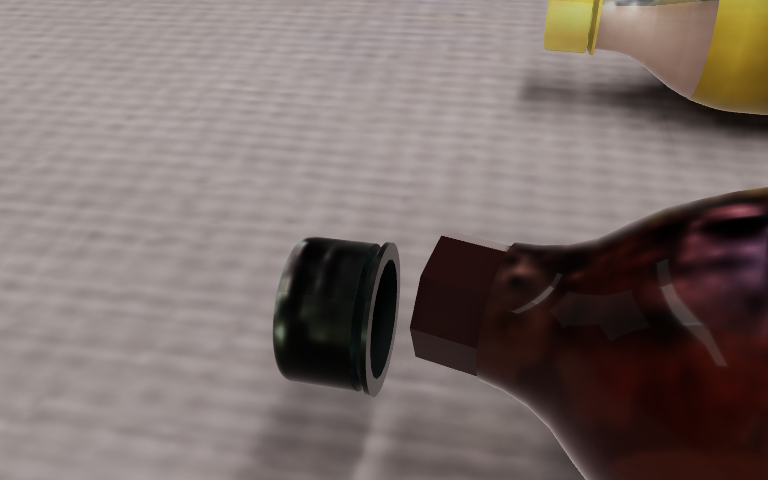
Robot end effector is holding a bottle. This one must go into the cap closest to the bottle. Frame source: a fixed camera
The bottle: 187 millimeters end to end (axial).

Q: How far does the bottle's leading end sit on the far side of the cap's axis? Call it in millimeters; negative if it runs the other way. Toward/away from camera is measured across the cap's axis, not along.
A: -6.5

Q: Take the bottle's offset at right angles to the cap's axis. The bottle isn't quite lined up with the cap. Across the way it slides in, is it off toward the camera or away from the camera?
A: toward

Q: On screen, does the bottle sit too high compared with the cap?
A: Yes

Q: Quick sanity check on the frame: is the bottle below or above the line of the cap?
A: Above

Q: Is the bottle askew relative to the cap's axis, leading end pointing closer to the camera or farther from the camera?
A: farther

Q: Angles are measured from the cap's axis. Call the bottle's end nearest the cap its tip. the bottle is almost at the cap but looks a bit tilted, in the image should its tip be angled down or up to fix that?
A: its tip should be angled down.

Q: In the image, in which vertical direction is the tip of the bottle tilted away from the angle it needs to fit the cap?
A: Up
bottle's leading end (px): [436, 293]
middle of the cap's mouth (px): [384, 318]
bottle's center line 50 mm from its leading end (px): [732, 375]
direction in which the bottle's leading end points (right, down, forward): [-0.90, -0.23, 0.37]
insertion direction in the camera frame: [-0.97, -0.10, 0.20]
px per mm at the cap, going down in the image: 5.2
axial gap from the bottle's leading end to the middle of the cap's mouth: 10.1 mm
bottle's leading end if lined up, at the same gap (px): [436, 325]
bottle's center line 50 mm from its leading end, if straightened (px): [730, 328]
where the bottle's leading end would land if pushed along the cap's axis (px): [381, 286]
